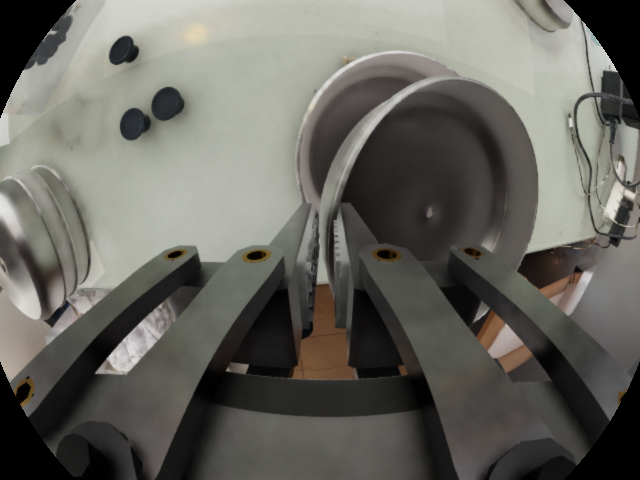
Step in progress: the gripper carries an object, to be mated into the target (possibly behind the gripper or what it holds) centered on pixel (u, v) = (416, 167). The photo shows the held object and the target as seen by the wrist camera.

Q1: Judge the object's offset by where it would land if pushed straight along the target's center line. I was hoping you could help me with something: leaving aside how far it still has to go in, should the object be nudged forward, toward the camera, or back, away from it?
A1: forward
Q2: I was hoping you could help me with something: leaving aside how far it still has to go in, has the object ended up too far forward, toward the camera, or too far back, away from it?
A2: back
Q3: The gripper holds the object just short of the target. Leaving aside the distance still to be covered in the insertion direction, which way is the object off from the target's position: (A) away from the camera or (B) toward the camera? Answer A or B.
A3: A
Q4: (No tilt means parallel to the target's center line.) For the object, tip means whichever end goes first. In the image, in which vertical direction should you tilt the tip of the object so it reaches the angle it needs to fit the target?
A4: Up
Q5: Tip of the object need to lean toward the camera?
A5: No
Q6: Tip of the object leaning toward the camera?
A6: Yes
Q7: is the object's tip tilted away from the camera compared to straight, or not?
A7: no
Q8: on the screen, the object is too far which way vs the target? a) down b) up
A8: a
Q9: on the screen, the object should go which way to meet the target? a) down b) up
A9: b
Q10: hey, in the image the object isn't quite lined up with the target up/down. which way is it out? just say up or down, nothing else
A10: down
